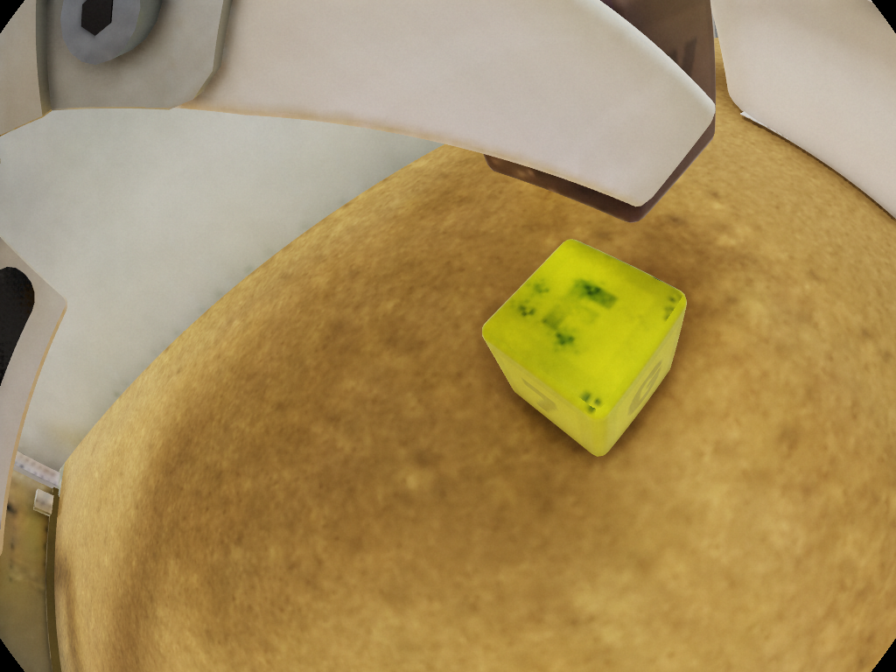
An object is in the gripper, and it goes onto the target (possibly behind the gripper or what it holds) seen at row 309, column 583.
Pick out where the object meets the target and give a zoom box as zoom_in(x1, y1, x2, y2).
zoom_in(320, 30, 850, 560)
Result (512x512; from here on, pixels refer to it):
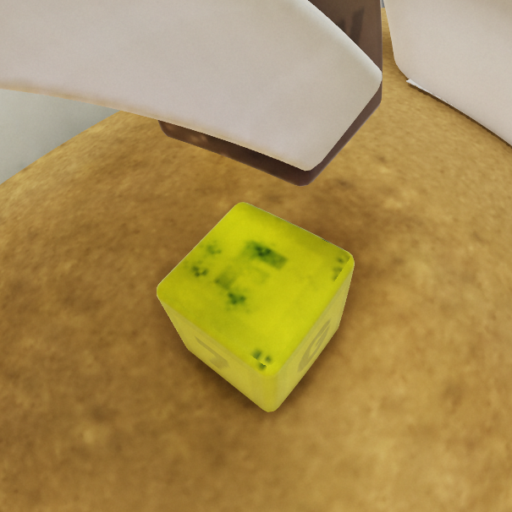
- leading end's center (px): (275, 118)
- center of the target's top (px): (254, 269)
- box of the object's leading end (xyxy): [162, 72, 382, 196]
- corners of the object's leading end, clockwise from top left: (162, 139), (254, 72), (382, 107), (305, 196)
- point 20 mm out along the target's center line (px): (244, 208)
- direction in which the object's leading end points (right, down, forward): [0.37, 0.52, 0.77]
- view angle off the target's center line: 36°
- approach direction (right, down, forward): [0.38, 0.52, 0.77]
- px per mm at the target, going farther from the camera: 3.6
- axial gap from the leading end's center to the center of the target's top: 26.0 mm
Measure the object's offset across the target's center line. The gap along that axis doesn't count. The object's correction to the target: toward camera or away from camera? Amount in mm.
Toward camera, 20.5 mm.
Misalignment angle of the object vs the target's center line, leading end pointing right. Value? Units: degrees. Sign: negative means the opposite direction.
0
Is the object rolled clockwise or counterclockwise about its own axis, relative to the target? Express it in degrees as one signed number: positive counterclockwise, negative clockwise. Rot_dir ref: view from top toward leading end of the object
-2
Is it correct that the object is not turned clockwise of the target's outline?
No
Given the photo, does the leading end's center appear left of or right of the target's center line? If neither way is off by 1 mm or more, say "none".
right
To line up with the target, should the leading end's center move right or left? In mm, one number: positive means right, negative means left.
-9.1
